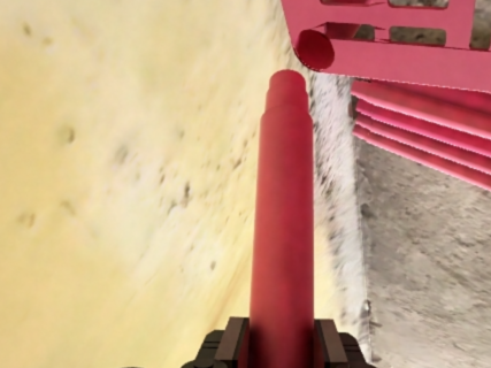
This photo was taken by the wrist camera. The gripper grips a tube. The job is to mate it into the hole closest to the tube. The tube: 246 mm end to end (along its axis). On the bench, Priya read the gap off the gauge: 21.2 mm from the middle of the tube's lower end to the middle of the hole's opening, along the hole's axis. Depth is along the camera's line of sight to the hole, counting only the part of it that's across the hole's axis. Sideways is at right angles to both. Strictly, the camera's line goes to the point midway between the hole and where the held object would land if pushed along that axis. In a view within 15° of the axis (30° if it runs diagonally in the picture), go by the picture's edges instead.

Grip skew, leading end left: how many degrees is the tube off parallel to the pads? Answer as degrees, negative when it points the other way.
+0.1
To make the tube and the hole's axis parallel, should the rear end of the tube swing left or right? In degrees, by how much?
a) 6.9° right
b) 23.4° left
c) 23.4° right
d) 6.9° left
b
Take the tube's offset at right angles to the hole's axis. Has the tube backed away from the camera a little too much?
Yes
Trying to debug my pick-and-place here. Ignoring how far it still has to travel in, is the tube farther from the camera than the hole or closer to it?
Farther
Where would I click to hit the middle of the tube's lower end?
(287, 84)
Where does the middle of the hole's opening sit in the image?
(314, 50)
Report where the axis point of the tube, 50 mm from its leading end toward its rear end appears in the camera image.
(285, 170)
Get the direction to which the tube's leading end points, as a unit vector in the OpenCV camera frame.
[0.01, -0.92, 0.39]
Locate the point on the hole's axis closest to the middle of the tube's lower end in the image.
(295, 78)
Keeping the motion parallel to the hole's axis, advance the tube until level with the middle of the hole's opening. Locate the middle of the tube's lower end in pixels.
(306, 56)
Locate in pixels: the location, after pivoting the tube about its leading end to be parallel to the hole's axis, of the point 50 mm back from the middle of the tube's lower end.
(236, 159)
